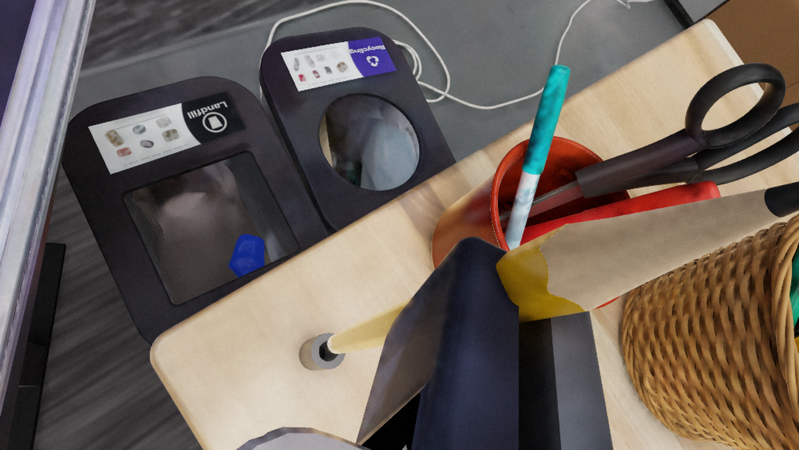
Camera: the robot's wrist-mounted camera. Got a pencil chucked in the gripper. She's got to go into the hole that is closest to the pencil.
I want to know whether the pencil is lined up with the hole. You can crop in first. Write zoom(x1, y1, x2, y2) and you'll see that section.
zoom(270, 290, 370, 390)
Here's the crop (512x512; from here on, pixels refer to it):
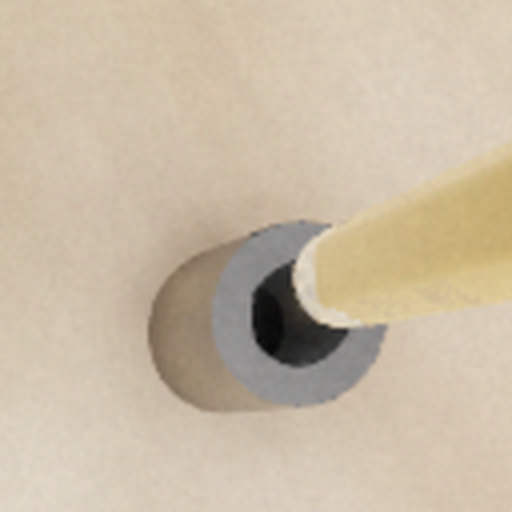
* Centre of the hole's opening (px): (301, 312)
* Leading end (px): (342, 277)
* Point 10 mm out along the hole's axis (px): (327, 306)
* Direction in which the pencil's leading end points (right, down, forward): [-0.26, 0.28, 0.92]
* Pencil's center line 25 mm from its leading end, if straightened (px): (432, 253)
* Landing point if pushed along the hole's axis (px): (251, 301)
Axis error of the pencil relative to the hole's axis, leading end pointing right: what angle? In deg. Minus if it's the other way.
+6
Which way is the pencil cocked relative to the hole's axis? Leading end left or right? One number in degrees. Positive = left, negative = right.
-6
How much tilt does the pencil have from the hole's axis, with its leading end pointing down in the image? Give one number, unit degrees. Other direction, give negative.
-1
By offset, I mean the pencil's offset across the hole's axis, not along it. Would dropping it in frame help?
Yes
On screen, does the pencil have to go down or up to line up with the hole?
Down
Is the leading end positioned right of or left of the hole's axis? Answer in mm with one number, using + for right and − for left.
-4.6
